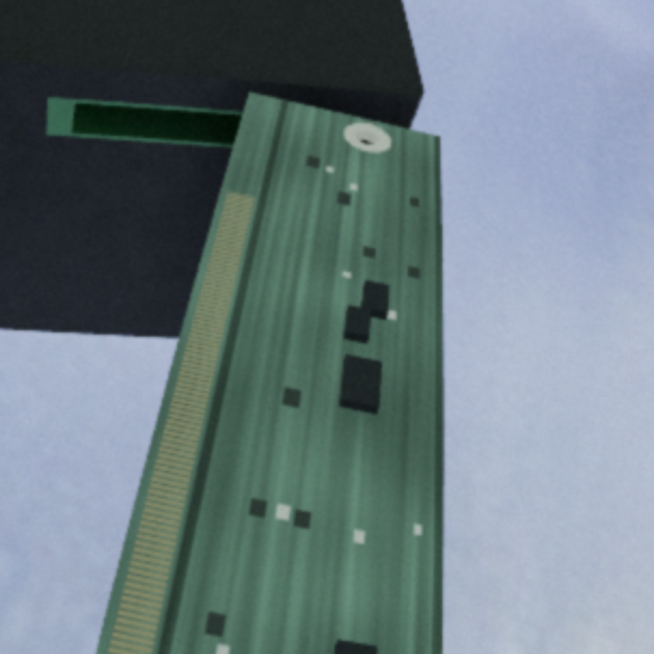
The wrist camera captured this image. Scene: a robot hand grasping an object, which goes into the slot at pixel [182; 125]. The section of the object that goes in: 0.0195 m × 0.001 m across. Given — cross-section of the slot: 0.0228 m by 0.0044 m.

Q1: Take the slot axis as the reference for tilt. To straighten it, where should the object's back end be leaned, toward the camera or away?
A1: It should be leaned away from the camera.
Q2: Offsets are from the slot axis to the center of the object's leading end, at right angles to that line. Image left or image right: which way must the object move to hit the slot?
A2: Image left
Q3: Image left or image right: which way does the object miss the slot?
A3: Image right
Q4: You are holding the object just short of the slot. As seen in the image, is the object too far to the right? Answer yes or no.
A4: Yes
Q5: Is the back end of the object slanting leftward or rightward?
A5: It slants leftward.
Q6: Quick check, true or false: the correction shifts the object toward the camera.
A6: False
